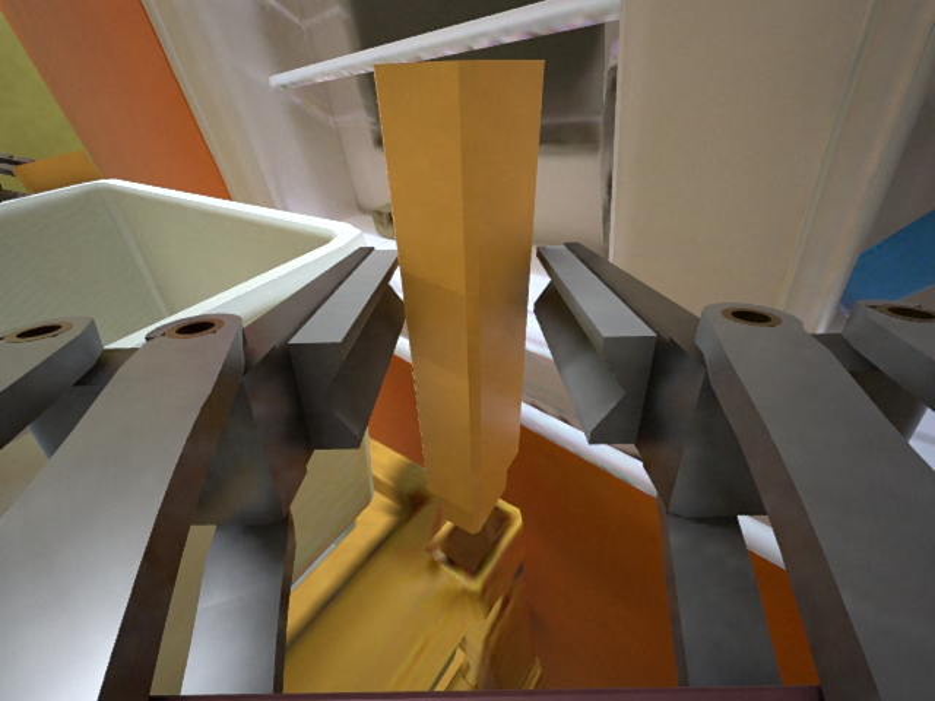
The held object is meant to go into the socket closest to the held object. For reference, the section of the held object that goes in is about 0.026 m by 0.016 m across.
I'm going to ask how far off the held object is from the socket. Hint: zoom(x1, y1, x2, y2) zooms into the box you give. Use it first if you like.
zoom(210, 200, 630, 620)
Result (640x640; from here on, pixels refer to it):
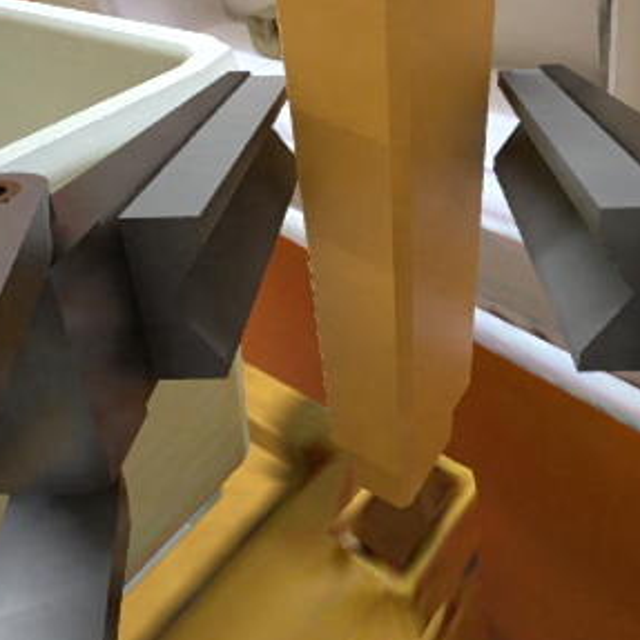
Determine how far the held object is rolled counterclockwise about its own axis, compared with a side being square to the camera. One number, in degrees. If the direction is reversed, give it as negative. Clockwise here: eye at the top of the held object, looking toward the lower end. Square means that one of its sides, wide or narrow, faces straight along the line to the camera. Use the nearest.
-30.7
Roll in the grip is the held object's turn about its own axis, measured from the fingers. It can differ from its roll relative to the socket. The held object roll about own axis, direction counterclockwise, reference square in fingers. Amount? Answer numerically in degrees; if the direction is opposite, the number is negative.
-30.8
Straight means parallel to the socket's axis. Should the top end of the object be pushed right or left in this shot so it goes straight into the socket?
Left.
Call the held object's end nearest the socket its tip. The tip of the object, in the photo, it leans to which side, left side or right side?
left
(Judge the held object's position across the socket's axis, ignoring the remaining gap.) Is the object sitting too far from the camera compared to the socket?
Yes
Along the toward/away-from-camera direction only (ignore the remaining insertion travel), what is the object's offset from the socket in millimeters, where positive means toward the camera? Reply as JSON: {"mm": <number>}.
{"mm": -5.2}
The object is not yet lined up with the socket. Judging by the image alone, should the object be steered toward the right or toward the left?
Toward the left
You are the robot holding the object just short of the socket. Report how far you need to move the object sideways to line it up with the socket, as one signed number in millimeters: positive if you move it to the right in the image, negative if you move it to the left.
-3.6 mm
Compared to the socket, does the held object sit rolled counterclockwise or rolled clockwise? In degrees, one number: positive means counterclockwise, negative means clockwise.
7.1
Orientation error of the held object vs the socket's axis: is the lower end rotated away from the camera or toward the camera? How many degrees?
away, 2.1 deg
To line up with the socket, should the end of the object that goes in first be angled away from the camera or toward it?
toward
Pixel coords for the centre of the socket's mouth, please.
[401, 504]
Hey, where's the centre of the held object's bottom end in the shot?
[404, 455]
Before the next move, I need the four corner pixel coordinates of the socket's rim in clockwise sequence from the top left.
[405, 451], [457, 480], [396, 566], [343, 529]
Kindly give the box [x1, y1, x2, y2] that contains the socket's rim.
[343, 451, 457, 566]
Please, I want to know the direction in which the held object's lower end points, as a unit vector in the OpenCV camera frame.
[0.03, 0.82, 0.57]
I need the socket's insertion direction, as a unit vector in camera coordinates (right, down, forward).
[0.15, 0.82, 0.55]
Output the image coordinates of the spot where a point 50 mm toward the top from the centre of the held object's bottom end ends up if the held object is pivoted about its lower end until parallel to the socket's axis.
[371, 312]
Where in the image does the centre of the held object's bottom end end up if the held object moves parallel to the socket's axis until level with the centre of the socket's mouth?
[410, 483]
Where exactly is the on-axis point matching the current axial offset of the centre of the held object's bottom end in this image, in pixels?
[394, 476]
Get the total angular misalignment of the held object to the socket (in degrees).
7.2 deg
